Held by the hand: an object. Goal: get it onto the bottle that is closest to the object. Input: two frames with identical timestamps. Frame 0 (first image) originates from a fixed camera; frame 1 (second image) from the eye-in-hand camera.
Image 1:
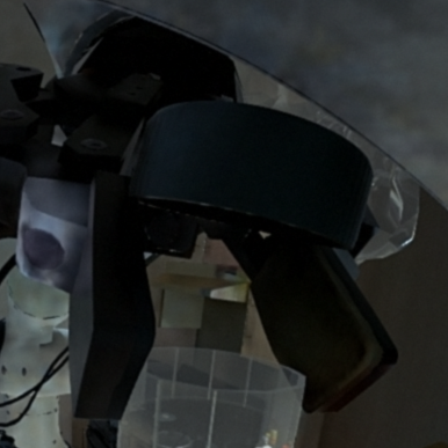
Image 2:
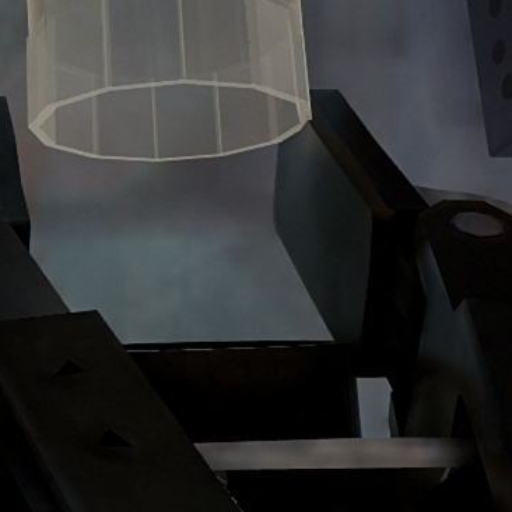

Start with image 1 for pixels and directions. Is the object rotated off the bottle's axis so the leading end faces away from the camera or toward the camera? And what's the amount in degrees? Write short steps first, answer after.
Leading end at (240, 222)
10 mm back along its center line: (253, 169)
If it were straight, that would be at (248, 170)
The difference has a component of 1.7 px toward the camera
At about 1.59 px/mm, that's 1.7 / 1.59 = 1.1 mm
Its rear end leans asin(1.1 / 10) = 6° that way, so its leading end points away from the camera
So: Away, 6 deg
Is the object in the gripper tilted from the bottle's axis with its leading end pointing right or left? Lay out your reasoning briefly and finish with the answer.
Leading end at (240, 222)
10 mm back along its center line: (253, 169)
If it were straight, that would be at (248, 170)
The difference has a component of 5.0 px right
At about 5.6 px/mm, that's 5.0 / 5.6 = 0.9 mm
Its rear end leans asin(0.9 / 10) = 5° that way, so its leading end points left
So: Left
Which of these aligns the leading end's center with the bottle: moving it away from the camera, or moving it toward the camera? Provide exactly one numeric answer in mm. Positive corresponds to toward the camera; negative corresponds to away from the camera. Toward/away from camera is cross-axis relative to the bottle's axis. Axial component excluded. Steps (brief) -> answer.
Image 1: leading end at (240, 222), bottle at (214, 365)
Image 2: leading end at (176, 344), bottle at (168, 125)
Let g be the gap along the axis, d the offset away from image 1's camera, and s the offset to the right in image 1
s ≈ 1.0 mm
In image 1 it looks 25.9 mm out along the axis: 0.98 g + 0.21 d = 25.9
In image 2 it looks -0.5 mm across the axis (right is positive): 0.63 d + 0.78 s = -0.5
Solving: g = 26.9 mm, d = -2.0 mm
So: -2.0
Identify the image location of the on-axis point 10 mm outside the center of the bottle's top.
(221, 312)
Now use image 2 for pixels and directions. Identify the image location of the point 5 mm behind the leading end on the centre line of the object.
(179, 387)
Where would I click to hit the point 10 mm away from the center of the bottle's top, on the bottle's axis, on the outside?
(173, 203)
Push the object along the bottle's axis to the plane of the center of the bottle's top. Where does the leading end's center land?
(165, 130)
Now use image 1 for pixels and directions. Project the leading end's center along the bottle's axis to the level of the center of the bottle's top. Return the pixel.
(219, 368)
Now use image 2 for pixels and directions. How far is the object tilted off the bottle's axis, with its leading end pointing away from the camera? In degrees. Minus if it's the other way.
-8
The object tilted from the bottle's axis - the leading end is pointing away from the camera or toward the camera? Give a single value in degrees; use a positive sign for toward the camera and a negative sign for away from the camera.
8
